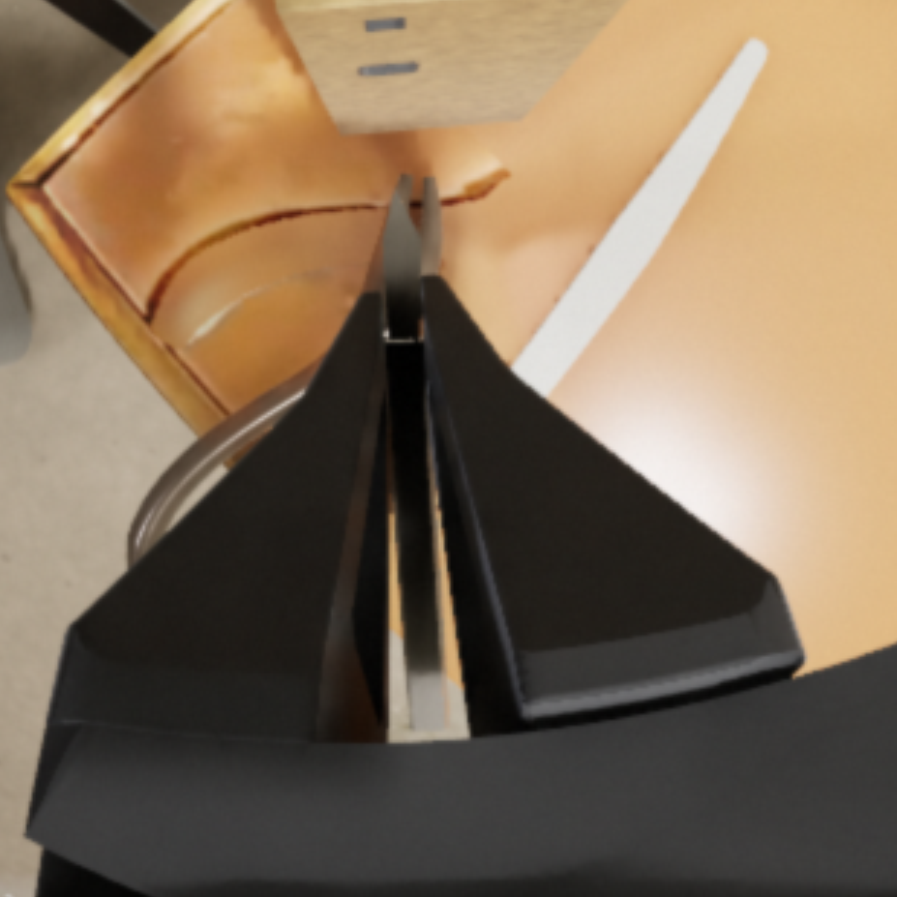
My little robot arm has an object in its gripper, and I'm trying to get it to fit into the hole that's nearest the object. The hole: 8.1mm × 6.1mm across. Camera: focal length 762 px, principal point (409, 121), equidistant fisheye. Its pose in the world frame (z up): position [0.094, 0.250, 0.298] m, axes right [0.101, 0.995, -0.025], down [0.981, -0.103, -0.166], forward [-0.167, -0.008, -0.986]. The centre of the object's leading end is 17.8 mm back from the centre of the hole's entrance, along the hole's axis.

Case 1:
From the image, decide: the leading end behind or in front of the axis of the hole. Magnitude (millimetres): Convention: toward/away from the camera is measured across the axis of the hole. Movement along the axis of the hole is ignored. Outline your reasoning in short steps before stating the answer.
Leading end at (395, 188), hole at (388, 69)
Gap along the axis ≈ 17.8 mm
Pushed straight in, it lands at (386, 78)
Its miss has a component of 8.8 px away from the viewer
Scale that way ≈ 1.46 px/mm
Offset = 8.8 / 1.46 = 6.0 mm
Final answer: 6.0 mm behind

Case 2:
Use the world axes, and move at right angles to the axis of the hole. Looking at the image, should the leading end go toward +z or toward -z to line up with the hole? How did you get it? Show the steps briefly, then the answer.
Move to the right ≈ 0.4 mm, along [0.02, 1.00, -0.03]
Move away from the viewer ≈ -6.1 mm, along [0.00, -0.03, -1.00]
z: 0.4 × -0.03 + -6.1 × -1.0 = 6.1 mm
Final answer: +z

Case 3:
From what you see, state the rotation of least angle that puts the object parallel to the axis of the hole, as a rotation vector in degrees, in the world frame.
[0, -2, 2]

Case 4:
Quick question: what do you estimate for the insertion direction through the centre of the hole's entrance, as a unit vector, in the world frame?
[-1.00, 0.02, 0.00]

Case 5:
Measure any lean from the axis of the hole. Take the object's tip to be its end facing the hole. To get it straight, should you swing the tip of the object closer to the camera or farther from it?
farther

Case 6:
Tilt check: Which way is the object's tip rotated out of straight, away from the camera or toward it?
The tip is rotated 2° toward the camera.

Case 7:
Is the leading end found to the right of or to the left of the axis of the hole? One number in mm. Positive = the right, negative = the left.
-0.4

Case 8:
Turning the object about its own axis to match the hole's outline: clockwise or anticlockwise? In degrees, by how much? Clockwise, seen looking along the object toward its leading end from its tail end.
Unclear from this view: somewhere between 24 deg clockwise and 7 deg anticlockwise. A closer look or another angle would help.

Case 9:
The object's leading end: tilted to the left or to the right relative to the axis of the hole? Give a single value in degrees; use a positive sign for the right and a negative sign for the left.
1

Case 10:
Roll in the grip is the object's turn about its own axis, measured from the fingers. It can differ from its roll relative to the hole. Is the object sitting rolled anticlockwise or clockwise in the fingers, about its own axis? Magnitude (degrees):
Hard to tell from this view: somewhere between 2 deg clockwise and 29 deg anticlockwise. A closer look or another angle would help.
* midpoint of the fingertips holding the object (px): (403, 314)
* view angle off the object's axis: 87 deg
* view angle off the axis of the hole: 76 deg
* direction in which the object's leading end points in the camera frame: [-0.06, -0.99, 0.14]
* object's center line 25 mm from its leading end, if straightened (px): (409, 345)
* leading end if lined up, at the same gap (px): (398, 184)
